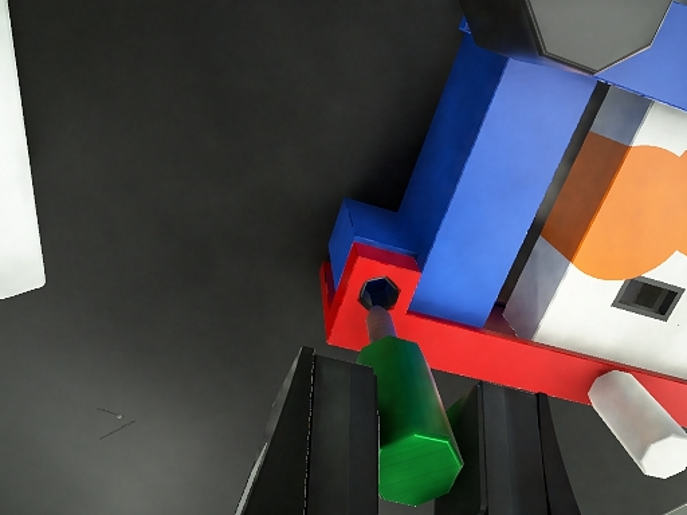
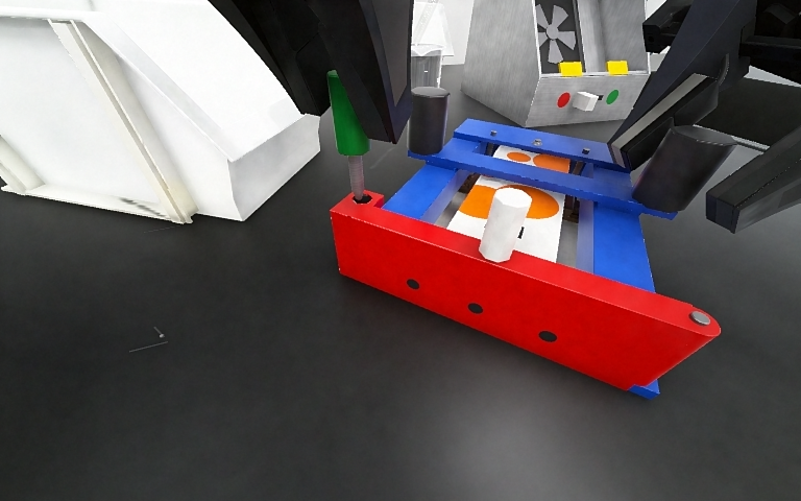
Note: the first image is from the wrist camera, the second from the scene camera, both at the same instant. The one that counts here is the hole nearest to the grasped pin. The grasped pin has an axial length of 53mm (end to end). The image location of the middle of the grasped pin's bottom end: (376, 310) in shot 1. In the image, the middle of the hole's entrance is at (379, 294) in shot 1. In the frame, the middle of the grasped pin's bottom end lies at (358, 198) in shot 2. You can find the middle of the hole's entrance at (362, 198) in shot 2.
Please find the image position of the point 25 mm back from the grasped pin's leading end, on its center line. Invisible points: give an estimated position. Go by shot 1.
(390, 369)
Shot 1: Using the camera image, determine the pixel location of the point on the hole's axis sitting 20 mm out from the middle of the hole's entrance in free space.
(392, 338)
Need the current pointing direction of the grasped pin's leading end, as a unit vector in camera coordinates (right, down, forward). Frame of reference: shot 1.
[-0.06, -0.38, 0.92]
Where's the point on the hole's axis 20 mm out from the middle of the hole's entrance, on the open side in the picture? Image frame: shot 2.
(359, 160)
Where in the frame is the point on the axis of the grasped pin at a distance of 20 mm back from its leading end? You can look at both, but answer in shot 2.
(355, 159)
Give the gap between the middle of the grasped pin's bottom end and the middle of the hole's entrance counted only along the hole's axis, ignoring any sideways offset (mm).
2 mm
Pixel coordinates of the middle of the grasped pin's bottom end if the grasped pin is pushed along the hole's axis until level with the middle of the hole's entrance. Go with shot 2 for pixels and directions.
(359, 201)
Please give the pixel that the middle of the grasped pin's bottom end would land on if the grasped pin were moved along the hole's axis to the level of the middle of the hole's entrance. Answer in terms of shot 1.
(375, 307)
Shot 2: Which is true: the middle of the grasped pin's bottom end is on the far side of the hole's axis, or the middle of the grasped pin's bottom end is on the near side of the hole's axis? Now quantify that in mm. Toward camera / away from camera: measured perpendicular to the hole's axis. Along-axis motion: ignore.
Near side, 3 mm
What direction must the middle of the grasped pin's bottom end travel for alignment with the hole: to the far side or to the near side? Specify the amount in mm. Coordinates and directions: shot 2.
Far side, 3 mm
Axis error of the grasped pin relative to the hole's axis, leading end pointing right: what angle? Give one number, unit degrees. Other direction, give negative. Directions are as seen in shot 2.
+1
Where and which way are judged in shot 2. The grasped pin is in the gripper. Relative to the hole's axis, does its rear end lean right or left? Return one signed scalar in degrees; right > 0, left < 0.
-1
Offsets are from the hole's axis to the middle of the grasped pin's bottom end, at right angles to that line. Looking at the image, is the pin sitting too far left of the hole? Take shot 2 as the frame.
Yes
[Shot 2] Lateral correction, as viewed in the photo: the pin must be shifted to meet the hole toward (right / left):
Right
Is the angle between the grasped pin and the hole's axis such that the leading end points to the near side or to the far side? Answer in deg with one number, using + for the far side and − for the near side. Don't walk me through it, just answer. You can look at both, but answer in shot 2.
-1
